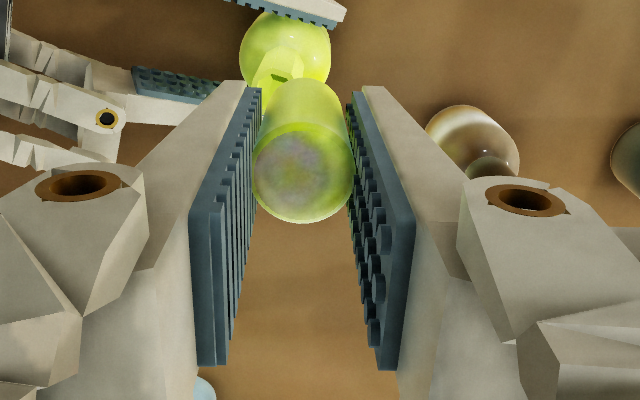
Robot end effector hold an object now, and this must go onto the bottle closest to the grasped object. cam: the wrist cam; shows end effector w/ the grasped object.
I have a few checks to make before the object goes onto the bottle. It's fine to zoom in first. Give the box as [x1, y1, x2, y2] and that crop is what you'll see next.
[240, 30, 420, 210]
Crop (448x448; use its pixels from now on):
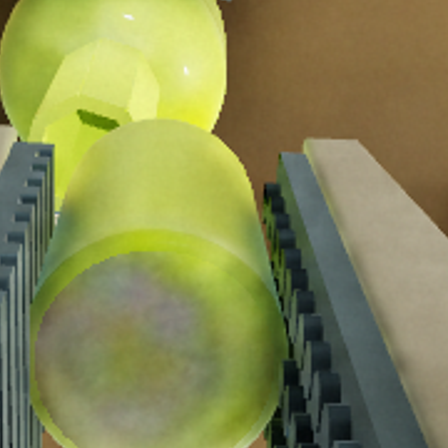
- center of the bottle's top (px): (85, 158)
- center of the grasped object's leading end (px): (159, 210)
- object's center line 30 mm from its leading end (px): (155, 329)
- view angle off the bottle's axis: 15°

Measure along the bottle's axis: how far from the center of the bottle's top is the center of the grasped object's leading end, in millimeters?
Can't tell exactly when looking along the axis: about 12 to 27 mm. A side view would help.
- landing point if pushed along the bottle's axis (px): (163, 163)

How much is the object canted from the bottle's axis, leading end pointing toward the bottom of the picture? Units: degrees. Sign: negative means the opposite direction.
1

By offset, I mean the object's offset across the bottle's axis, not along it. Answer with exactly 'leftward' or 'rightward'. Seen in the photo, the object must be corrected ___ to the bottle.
leftward

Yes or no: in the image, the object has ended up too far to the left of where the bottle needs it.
No
